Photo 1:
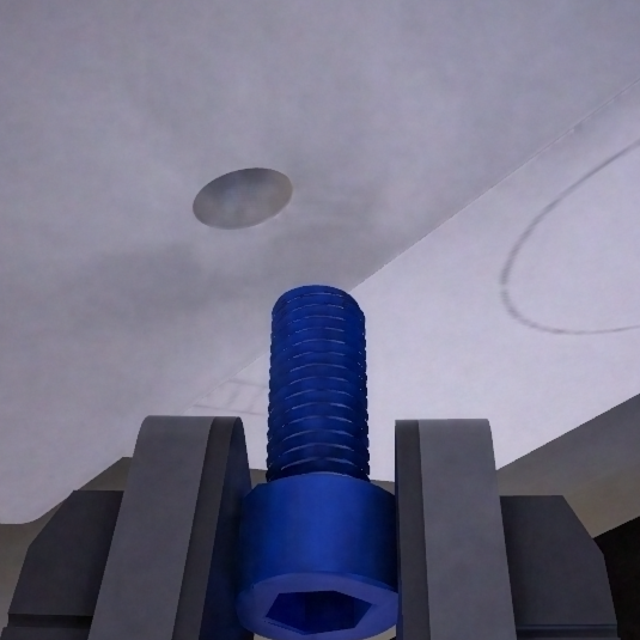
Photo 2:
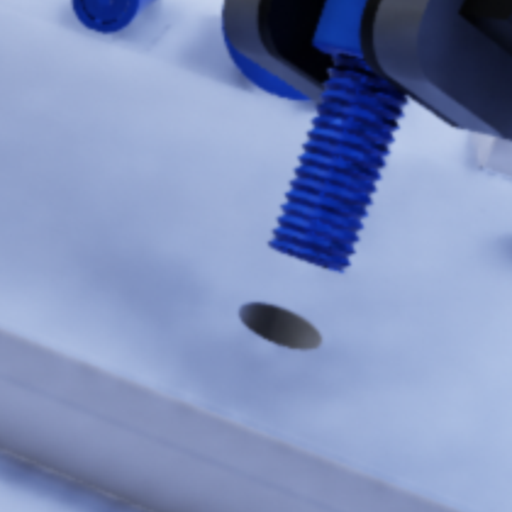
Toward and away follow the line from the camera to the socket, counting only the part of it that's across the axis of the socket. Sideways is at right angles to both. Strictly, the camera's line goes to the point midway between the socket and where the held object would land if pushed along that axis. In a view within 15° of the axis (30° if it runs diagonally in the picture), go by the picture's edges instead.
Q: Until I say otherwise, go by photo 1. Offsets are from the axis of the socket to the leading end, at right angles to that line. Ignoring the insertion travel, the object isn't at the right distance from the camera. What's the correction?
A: Bring it closer to the camera.
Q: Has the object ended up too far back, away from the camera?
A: Yes
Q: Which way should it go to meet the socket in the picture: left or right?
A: Left
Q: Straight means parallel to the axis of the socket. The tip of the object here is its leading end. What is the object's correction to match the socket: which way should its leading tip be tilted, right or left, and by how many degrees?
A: Left, 12 degrees
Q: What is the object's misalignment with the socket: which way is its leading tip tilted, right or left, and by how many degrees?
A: Right, 12 degrees
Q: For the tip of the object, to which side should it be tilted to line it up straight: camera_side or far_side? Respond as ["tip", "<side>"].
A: ["tip", "camera_side"]
